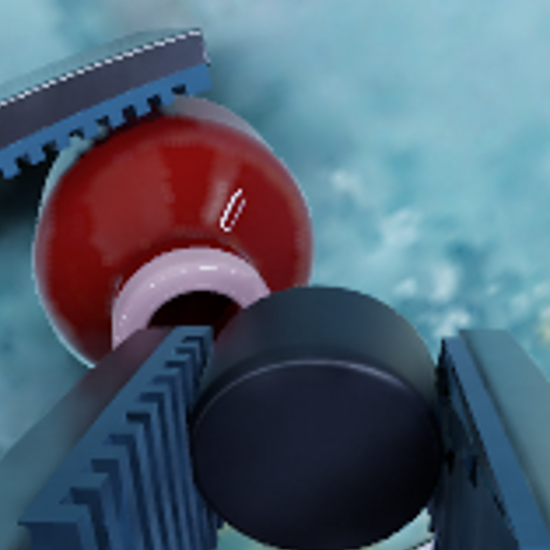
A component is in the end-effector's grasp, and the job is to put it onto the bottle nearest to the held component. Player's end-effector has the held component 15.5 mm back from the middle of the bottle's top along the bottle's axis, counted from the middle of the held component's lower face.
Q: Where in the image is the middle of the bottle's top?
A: (198, 344)
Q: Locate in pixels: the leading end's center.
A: (320, 390)
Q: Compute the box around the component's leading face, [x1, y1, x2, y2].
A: [206, 283, 436, 478]
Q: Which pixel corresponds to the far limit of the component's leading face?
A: (345, 477)
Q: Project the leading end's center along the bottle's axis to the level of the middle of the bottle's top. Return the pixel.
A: (286, 322)
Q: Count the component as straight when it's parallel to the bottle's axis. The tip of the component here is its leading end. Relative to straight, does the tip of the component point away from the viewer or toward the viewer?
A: away
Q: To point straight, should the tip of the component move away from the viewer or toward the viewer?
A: toward
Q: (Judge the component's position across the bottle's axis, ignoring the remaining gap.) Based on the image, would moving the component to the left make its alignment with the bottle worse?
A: No
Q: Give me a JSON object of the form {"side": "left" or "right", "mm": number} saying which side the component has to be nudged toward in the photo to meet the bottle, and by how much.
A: {"side": "left", "mm": 11.5}
